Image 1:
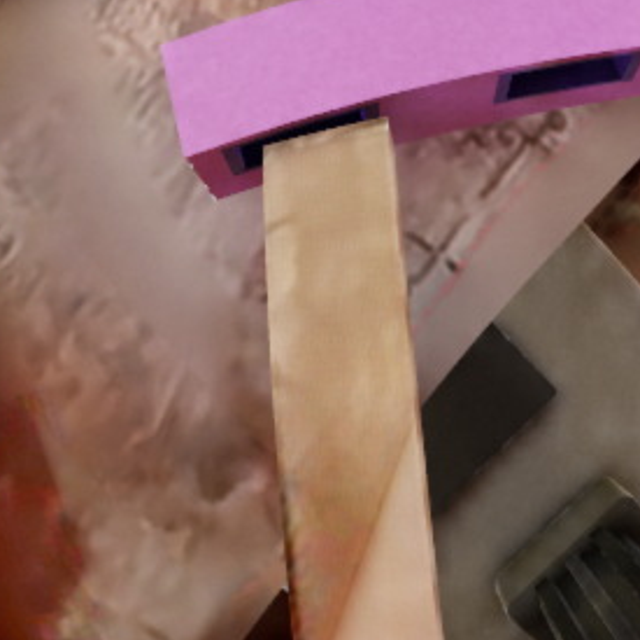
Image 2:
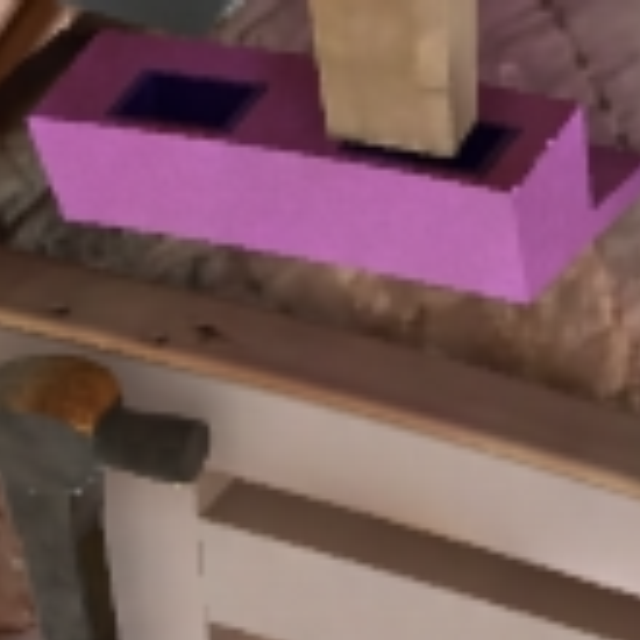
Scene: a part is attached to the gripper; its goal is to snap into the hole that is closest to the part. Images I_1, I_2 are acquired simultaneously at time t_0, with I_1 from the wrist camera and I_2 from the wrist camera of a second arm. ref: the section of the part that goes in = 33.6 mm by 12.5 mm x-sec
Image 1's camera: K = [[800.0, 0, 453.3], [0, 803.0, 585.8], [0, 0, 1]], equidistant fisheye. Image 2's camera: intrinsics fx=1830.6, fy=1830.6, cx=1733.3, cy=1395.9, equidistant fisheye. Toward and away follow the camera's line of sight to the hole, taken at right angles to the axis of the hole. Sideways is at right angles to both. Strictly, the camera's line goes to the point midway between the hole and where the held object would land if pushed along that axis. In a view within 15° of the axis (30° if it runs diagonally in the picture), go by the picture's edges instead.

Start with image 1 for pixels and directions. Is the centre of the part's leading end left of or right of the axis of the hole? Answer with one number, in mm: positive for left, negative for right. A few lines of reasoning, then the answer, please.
Leading end at (328, 140), hole at (302, 139)
Gap along the axis ≈ 3.2 mm
Pushed straight in, it lands at (325, 130)
Its miss has a component of 24.4 px right
Scale that way ≈ 3.76 px/mm
Offset = 24.4 / 3.76 = 6.5 mm
So: -6.5

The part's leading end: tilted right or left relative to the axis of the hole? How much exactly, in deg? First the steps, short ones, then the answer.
Leading end at (328, 140)
50 mm back along its center line: (341, 306)
If it were straight, that would be at (377, 307)
The difference has a component of 34.6 px left
At about 4.06 px/mm, that's 34.6 / 4.06 = 8.5 mm
Its back end leans asin(8.5 / 50) = 10° that way, so its leading end points right
So: right, 10°

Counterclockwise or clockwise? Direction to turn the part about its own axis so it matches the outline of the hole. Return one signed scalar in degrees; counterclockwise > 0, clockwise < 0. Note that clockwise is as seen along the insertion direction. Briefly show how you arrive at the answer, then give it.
Across its leading end, its midline runs from (268, 153) to (390, 128)
Matched to the hole, that would run from (267, 150) to (391, 132)
So it's rolled about 6° counterclockwise
So: -6

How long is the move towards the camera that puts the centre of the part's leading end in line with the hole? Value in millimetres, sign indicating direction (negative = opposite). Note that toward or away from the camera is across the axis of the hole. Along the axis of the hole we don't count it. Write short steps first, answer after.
Image 1: leading end at (328, 140), hole at (302, 139)
Image 2: leading end at (403, 127), hole at (429, 138)
Let g be the gap along the axis, d the offset away from image 1's camera, and s the offset to the right in image 1
s ≈ 6.5 mm
In image 1 it looks 2.3 mm out along the axis: 0.88 g + 0.48 d - 0.01 s = 2.3
In image 2 it looks -5.6 mm across the axis (right is positive): 0.64 d - 0.76 s = -5.6
Solving: g = 3.2 mm, d = -1.0 mm
So: -1.0

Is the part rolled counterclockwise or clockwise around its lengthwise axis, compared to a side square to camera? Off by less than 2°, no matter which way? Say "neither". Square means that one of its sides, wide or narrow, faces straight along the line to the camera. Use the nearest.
counterclockwise

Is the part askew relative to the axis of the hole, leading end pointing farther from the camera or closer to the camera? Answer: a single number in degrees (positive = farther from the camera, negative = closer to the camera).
8

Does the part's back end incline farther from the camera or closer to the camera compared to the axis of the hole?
closer
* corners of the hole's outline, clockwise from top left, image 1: (233, 148), (364, 108), (368, 132), (245, 169)
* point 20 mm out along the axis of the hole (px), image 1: (320, 201)
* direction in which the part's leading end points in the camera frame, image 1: [-0.11, -0.99, 0.05]
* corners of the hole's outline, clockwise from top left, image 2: (385, 107), (507, 130), (475, 171), (352, 149)
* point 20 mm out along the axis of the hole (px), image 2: (419, 77)
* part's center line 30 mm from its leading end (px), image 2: (395, 50)
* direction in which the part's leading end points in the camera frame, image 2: [-0.54, -0.04, 0.84]
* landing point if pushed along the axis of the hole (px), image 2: (404, 137)

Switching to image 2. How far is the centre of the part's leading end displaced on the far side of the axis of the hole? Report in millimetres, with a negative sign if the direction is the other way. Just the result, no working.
3.5

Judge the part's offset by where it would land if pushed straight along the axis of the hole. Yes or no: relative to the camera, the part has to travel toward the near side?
Yes
